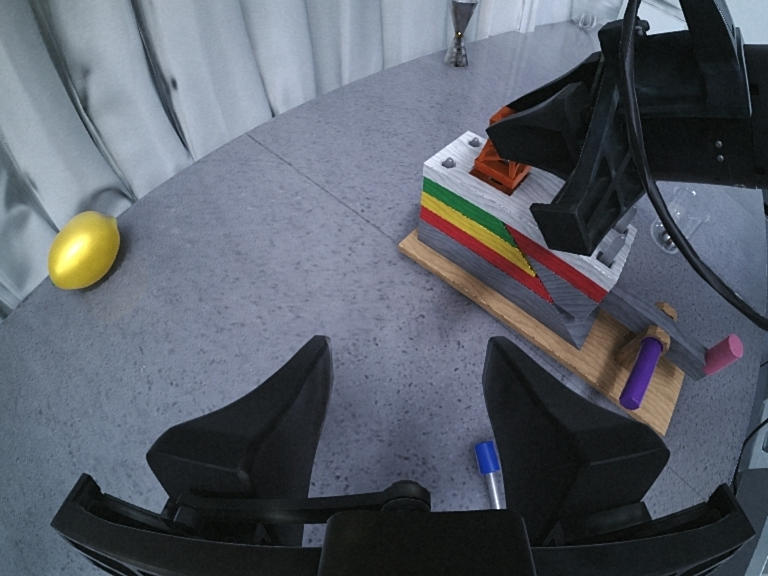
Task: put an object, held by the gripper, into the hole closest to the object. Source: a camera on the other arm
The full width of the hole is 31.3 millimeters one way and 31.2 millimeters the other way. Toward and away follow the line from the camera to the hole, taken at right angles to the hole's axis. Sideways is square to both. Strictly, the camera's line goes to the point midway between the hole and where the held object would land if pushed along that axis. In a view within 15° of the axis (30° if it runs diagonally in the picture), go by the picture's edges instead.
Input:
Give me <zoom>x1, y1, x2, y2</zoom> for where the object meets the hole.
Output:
<zoom>420, 100, 560, 240</zoom>
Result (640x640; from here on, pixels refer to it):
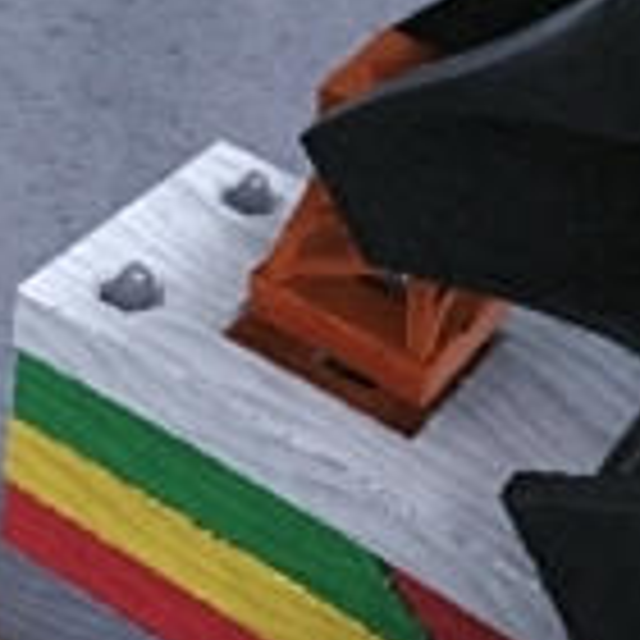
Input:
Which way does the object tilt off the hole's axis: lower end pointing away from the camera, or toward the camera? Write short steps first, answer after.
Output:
Lower end at (389, 301)
10 mm back along its center line: (394, 252)
If it were straight, that would be at (405, 246)
The difference has a component of 7.0 px toward the camera
At about 3.87 px/mm, that's 7.0 / 3.87 = 1.8 mm
Its rear end leans asin(1.8 / 10) = 10° that way, so its lower end points away from the camera
=> away
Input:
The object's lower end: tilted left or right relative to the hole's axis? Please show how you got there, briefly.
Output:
Lower end at (389, 301)
10 mm back along its center line: (394, 252)
If it were straight, that would be at (405, 246)
The difference has a component of 9.0 px left
At about 7.16 px/mm, that's 9.0 / 7.16 = 1.3 mm
Its rear end leans asin(1.3 / 10) = 7° that way, so its lower end points right
=> right
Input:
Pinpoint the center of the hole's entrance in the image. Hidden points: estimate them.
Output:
(364, 331)
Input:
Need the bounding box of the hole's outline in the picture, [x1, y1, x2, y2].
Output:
[214, 237, 504, 439]
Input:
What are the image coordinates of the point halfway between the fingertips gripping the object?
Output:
(372, 132)
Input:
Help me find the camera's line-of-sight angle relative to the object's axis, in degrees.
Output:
45°
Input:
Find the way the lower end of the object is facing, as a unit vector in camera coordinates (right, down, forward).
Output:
[0.19, 0.42, 0.89]
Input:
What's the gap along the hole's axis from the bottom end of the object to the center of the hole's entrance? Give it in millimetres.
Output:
4.1 mm
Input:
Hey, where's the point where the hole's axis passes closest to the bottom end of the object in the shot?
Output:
(370, 309)
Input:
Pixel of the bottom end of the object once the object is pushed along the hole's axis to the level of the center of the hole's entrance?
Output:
(383, 322)
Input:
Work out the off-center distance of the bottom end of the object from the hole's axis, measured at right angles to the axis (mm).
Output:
4.2 mm
